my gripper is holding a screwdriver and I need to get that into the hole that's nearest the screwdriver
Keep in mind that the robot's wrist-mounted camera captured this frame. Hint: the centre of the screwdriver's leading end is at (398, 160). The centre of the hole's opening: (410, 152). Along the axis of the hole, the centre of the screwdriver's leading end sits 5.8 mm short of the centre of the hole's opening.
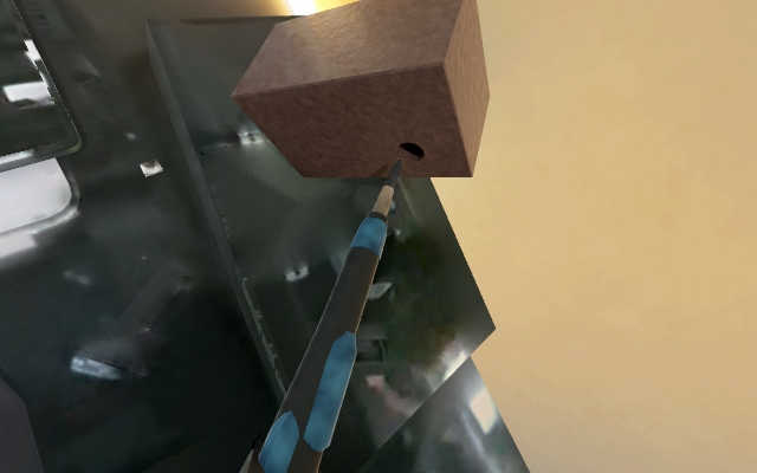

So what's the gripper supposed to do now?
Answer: Swing the screwdriver's back end 6 deg away from the camera, pivoting on its leading end. Move the screwdriver 3.7 mm right. Then push it straight in.
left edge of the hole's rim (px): (397, 147)
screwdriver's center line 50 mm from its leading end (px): (360, 264)
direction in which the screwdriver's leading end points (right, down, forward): [0.29, -0.83, 0.48]
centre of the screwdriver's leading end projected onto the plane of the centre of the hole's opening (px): (402, 149)
